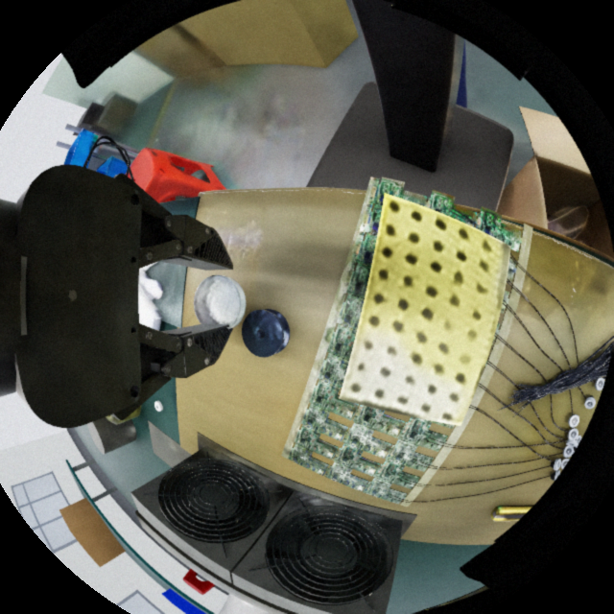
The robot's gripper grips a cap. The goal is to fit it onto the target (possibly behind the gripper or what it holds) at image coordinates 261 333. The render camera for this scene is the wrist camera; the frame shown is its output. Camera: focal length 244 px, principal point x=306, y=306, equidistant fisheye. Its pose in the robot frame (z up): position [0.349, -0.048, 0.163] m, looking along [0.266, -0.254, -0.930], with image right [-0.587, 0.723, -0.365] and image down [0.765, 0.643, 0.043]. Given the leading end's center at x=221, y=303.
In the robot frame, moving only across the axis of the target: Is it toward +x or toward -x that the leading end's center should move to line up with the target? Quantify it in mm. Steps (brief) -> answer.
Move toward the bottom of the picture ≈ 29.8 mm, along [0.67, 0.74, 0.00]
Move away from the viewer ≈ -24.4 mm, along [0.74, -0.67, 0.00]
x: 29.8 × 0.67 + -24.4 × 0.74 = 1.9 mm
Answer: 1.9 mm +x
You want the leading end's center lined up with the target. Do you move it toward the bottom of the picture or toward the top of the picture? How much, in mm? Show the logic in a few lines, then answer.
Leading end at x=221, y=303, target at x=261, y=333
Gap along the axis ≈ 16.7 mm
Pushed straight on, it lands at x=233, y=302
Its miss has a component of 34.6 px toward the top of the picture
Scale that way ≈ 1.16 px/mm
Offset = 34.6 / 1.16 = 29.8 mm
Answer: 29.8 mm down
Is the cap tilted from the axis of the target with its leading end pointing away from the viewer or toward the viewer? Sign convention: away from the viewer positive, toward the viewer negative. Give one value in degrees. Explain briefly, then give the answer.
If it were straight, the cap would be seen about 42° from end-on
It's seen about 31° from end-on
Its rear end leans 42 - 31 = 11° toward the viewer, so its leading end points away from the viewer
Answer: 11
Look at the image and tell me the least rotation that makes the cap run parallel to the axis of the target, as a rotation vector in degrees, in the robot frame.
[8, 6, 0]
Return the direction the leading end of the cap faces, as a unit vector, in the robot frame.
[0.11, -0.14, -0.98]
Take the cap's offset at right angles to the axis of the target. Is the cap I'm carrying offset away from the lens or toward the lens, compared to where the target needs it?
It's offset away from the lens.
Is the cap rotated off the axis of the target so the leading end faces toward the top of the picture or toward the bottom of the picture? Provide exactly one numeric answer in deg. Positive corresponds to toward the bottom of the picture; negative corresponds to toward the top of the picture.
-2
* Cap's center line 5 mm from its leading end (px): x=218, y=303
